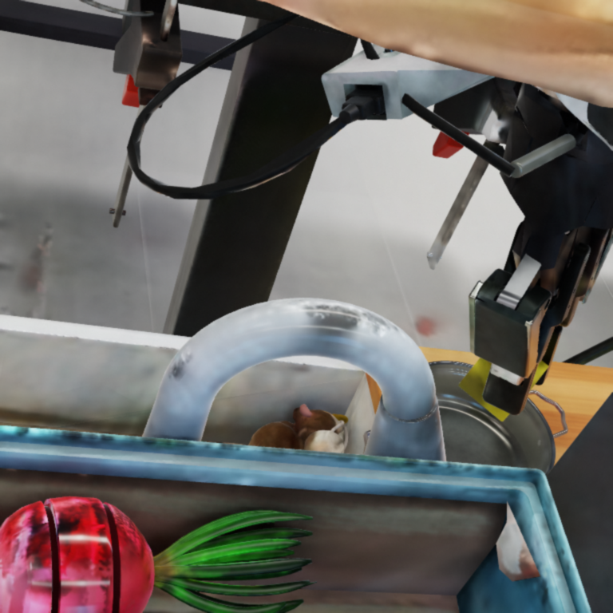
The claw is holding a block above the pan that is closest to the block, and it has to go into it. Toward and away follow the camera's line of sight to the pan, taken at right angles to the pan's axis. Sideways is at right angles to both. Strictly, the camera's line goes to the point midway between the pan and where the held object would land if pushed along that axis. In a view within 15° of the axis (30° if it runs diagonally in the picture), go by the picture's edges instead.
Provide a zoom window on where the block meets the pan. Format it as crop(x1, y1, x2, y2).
crop(300, 280, 610, 590)
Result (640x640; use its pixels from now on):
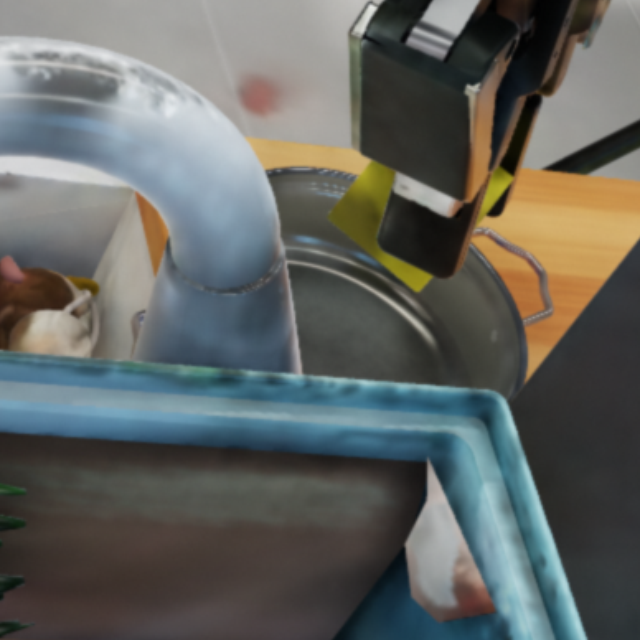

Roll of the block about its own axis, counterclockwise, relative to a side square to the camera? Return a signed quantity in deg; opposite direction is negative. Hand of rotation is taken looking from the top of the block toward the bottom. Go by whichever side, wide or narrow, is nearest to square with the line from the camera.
0.8

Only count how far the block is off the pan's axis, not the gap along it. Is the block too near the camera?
Yes

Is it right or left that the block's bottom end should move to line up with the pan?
Right

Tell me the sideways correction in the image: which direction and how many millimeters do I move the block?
Right, 2.4 mm

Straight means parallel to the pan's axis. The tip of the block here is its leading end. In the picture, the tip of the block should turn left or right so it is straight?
right

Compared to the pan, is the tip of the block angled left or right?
Left.
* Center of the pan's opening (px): (361, 298)
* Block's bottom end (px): (392, 229)
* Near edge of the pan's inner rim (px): (298, 403)
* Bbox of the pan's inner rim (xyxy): [199, 171, 522, 439]
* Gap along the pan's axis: 33.8 mm
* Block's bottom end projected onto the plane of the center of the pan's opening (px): (344, 310)
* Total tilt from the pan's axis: 7.3°
